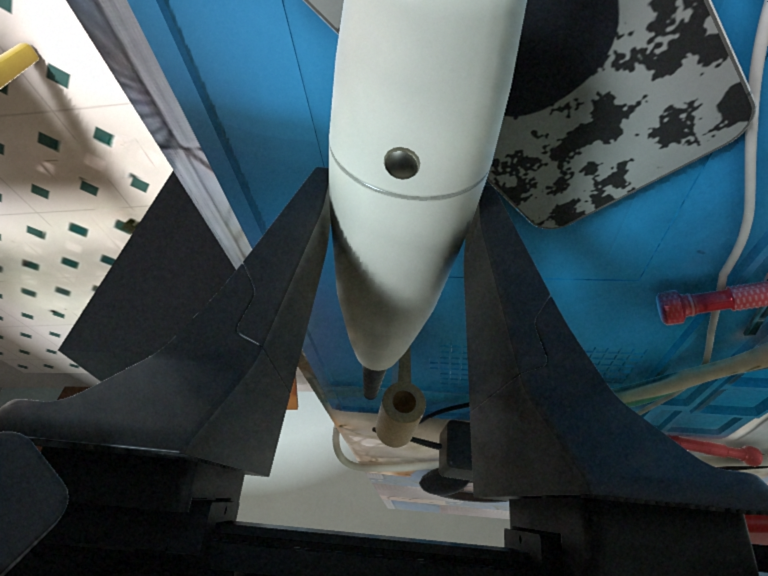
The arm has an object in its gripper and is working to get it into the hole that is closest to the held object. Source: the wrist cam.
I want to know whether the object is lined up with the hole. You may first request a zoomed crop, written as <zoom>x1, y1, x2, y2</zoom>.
<zoom>270, 310, 440, 480</zoom>
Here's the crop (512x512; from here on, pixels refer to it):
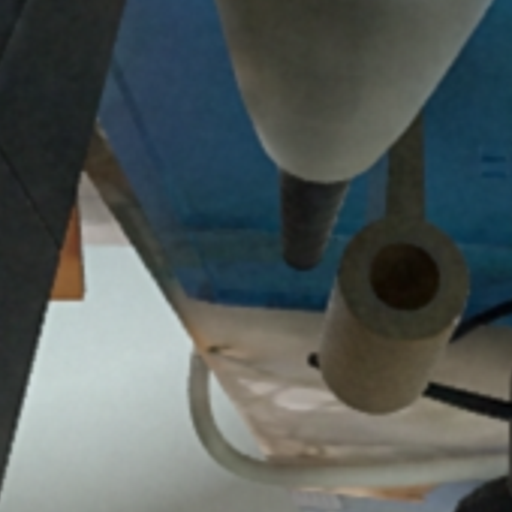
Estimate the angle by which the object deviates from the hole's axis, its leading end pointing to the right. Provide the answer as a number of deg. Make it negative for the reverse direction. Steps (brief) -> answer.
Leading end at (302, 251)
50 mm back along its center line: (329, 85)
If it were straight, that would be at (334, 87)
The difference has a component of 5.5 px to the left
At about 8.12 px/mm, that's 5.5 / 8.12 = 0.7 mm
Its rear end leans asin(0.7 / 50) = 1° that way, so its leading end points to the right
Answer: 1
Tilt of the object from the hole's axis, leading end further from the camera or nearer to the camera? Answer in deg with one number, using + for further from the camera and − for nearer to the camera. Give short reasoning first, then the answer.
If it were straight, the object would be seen about 24° from end-on
It's seen about 24° from end-on
Its rear end leans 24 - 24 = 0°
Answer: 0
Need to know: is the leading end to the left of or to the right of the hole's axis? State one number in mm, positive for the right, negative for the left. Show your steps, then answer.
Leading end at (302, 251), hole at (404, 276)
Gap along the axis ≈ 8.2 mm
Pushed straight in, it lands at (298, 272)
Its miss has a component of 103.6 px to the left
Scale that way ≈ 6.31 px/mm
Offset = 103.6 / 6.31 = 16.4 mm
Answer: -16.4
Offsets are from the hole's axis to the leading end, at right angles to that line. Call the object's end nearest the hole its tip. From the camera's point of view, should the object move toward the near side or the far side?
Toward the far side.
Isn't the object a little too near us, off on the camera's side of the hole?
Yes
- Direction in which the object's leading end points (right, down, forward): [-0.09, 0.60, 0.79]
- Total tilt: 1°
